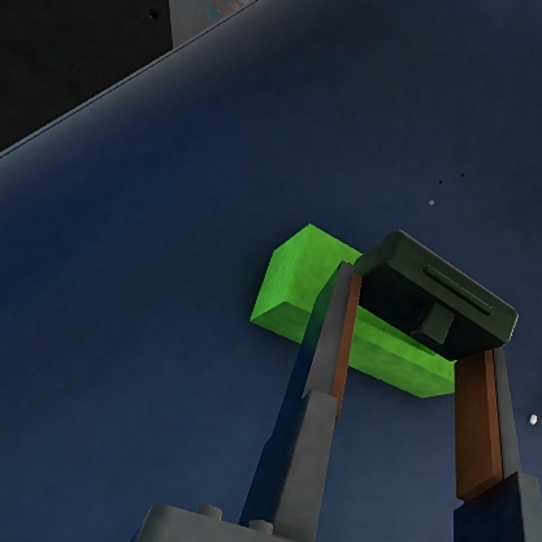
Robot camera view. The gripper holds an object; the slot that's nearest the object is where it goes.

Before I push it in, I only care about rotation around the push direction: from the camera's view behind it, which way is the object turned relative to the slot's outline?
Clockwise
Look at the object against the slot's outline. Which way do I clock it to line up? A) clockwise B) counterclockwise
B
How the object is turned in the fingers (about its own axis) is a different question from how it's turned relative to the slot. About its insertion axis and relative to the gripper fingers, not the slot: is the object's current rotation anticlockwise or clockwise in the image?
clockwise
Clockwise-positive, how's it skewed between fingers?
+7°
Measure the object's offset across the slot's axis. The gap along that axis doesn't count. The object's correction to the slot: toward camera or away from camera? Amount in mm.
Away from camera, 14 mm.
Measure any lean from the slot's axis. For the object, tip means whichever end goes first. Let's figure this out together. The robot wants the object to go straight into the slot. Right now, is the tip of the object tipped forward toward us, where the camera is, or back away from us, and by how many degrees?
Back away from us, 10 degrees.
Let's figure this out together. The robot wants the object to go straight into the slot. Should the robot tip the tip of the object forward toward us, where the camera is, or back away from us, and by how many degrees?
Forward toward us, 10 degrees.
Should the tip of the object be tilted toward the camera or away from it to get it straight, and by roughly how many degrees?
Toward the camera, 10°
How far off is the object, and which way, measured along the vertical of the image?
2 mm toward the bottom
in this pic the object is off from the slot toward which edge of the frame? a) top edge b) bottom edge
b
